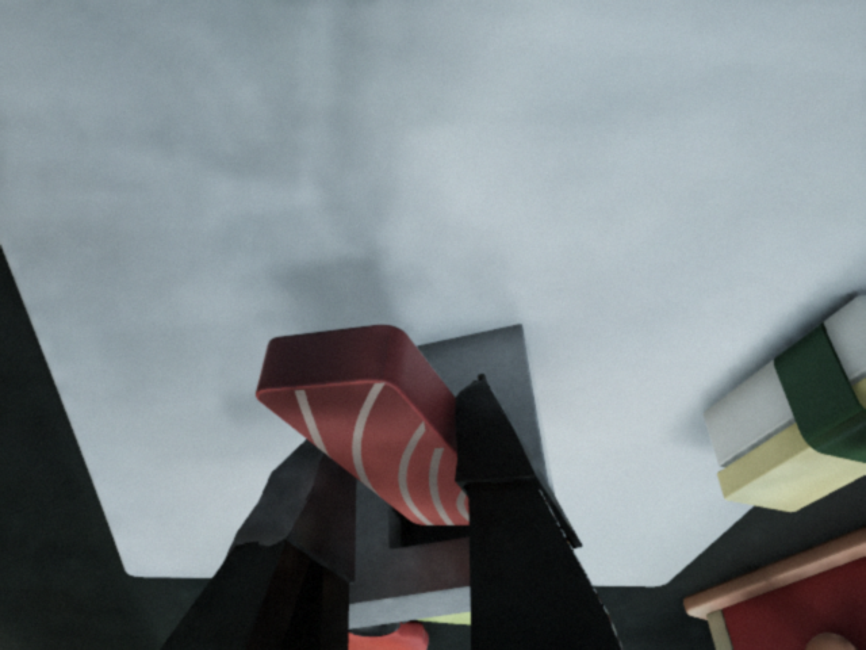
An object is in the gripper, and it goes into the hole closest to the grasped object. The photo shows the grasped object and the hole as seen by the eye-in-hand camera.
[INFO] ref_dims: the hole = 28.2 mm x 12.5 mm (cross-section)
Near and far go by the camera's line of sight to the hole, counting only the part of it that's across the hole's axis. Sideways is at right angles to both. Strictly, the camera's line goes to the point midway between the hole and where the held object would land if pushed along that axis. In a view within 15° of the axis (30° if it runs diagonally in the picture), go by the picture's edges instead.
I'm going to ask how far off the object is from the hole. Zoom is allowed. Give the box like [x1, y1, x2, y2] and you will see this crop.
[260, 140, 670, 550]
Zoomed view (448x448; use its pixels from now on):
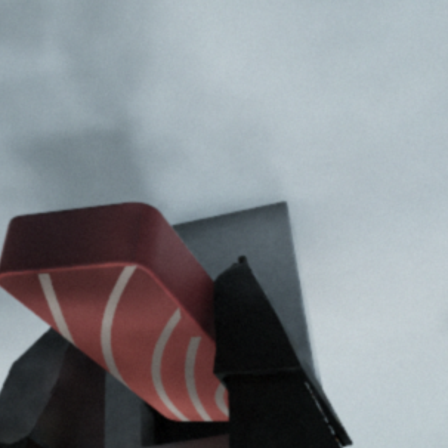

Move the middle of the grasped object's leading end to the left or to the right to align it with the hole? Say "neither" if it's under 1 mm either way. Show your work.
Leading end at [227, 398], hole at [199, 412]
Gap along the axis ≈ 4.6 mm
Pushed straight in, it lands at [232, 406]
Its miss has a component of 31.4 px to the right
Scale that way ≈ 4.4 px/mm
Offset = 31.4 / 4.4 = 7.1 mm
Final answer: left

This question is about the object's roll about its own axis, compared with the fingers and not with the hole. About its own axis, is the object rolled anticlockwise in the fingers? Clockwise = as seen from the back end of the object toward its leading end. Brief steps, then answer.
Across its leading end, its midline runs from [226, 422] to [229, 375]
Square in the fingers, that would run from [230, 421] to [225, 375]
So it's rolled about 10° clockwise
Final answer: no

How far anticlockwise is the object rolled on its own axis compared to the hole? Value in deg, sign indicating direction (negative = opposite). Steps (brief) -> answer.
Across its leading end, its midline runs from [226, 422] to [229, 375]
Matched to the hole, that would run from [230, 421] to [225, 375]
So it's rolled about 11° clockwise
Final answer: -11

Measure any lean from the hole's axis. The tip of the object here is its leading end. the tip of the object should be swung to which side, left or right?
left

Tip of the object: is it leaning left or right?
Right.

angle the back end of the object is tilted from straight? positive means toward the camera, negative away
+3°

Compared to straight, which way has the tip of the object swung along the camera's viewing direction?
Away from the camera

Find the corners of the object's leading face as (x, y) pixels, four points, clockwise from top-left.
[178, 376], [282, 373], [281, 421], [173, 422]

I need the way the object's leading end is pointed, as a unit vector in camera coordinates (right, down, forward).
[0.36, 0.51, 0.78]

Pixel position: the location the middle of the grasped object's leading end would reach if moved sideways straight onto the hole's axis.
[193, 403]

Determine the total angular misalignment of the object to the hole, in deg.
8
